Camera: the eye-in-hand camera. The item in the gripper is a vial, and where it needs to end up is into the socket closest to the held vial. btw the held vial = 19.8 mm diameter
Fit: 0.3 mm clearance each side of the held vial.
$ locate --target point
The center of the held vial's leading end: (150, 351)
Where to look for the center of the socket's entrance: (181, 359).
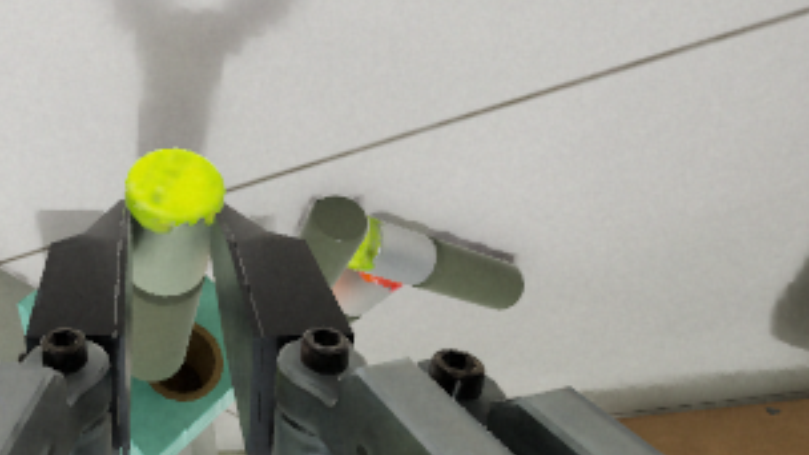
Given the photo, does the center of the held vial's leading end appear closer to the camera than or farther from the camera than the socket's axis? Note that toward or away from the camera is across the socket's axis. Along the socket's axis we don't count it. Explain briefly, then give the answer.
Leading end at (150, 351), socket at (181, 359)
Gap along the axis ≈ 10.2 mm
Pushed straight in, it lands at (148, 362)
Its miss has a component of 13.0 px closer to the camera
Scale that way ≈ 3.19 px/mm
Offset = 13.0 / 3.19 = 4.1 mm
Final answer: closer
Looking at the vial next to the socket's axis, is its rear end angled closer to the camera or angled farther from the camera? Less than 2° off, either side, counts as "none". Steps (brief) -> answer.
If it were straight, the vial would be seen about 20° from end-on
It's seen about 24° from end-on
Its rear end leans 24 - 20 = 4° farther from the camera, so its leading end points closer to the camera
Final answer: farther
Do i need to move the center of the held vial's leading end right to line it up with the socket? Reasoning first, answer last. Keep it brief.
Leading end at (150, 351), socket at (181, 359)
Gap along the axis ≈ 10.2 mm
Pushed straight in, it lands at (148, 362)
Its miss has a component of 31.5 px left
Scale that way ≈ 3.32 px/mm
Offset = 31.5 / 3.32 = 9.5 mm
Final answer: yes
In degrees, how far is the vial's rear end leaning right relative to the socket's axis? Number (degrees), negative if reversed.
-2
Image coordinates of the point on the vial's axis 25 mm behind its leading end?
(156, 310)
